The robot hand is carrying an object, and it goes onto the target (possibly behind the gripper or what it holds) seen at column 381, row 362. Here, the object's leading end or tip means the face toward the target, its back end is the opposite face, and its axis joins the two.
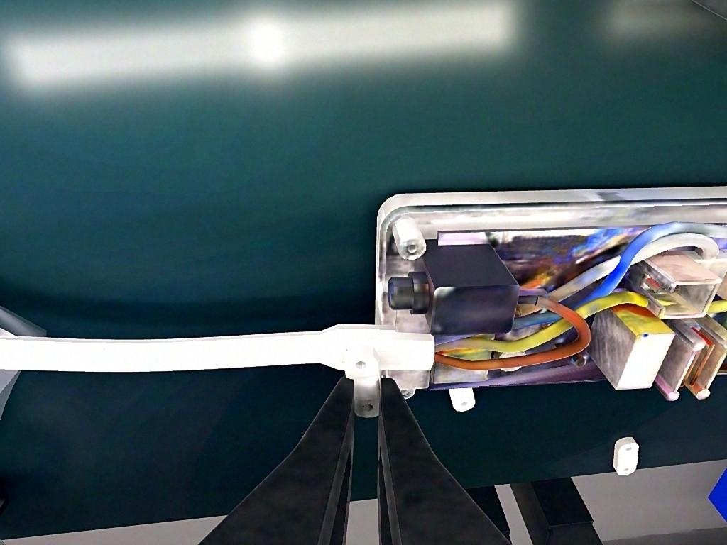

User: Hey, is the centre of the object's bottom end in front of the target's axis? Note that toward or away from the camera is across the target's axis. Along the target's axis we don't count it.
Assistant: yes
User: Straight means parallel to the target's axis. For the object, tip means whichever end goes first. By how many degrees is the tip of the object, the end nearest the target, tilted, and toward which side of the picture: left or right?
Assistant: 6° to the right
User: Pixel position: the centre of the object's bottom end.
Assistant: (365, 377)
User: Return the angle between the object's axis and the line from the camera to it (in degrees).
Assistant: 45
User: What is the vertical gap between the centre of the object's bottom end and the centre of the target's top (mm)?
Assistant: 7
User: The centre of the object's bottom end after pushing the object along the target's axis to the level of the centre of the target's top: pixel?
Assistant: (363, 357)
